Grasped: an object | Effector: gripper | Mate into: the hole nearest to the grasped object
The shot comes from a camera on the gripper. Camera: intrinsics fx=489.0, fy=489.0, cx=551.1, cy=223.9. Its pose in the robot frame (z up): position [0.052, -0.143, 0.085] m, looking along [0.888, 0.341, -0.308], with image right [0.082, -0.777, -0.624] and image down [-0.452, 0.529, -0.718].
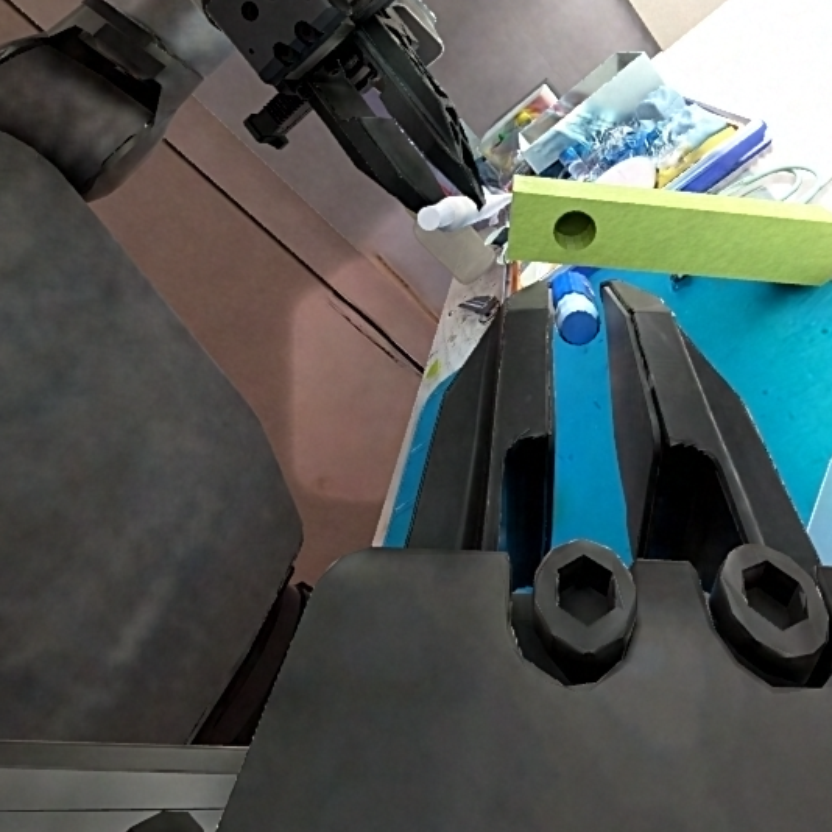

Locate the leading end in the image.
(569, 292)

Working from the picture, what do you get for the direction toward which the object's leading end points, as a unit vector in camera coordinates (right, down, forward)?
[-0.07, -0.23, 0.97]

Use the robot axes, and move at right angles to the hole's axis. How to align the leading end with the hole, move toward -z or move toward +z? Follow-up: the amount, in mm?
+z, 1.2 mm

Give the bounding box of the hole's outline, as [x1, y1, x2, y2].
[553, 210, 596, 250]

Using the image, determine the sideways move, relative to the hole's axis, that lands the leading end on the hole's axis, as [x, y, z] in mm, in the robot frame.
[1.1, -6.1, 1.2]

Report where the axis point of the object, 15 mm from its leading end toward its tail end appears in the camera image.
(577, 318)

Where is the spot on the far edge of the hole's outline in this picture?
(579, 250)

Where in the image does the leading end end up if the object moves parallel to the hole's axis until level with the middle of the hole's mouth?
(560, 246)

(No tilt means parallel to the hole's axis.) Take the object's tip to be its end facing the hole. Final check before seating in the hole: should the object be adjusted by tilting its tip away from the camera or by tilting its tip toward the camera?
It should be adjusted by tilting its tip 7° toward the camera.

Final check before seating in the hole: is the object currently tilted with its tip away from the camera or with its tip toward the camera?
It is tilted with its tip 7° away from the camera.

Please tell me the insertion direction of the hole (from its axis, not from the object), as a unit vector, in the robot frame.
[0.98, 0.18, 0.00]

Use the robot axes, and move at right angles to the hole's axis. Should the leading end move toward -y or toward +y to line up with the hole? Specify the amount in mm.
-y, 6.1 mm

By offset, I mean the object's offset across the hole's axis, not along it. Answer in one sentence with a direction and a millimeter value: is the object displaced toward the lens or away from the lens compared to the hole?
It is displaced 3.8 mm away from the lens.

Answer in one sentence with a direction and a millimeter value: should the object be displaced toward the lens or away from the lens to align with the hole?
It should be displaced 3.8 mm toward the lens.

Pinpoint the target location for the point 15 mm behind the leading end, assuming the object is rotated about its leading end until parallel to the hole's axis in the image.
(576, 326)

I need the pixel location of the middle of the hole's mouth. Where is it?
(574, 231)

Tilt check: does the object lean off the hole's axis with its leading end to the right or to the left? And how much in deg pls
left, 2 deg

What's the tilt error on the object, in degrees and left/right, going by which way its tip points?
2° left
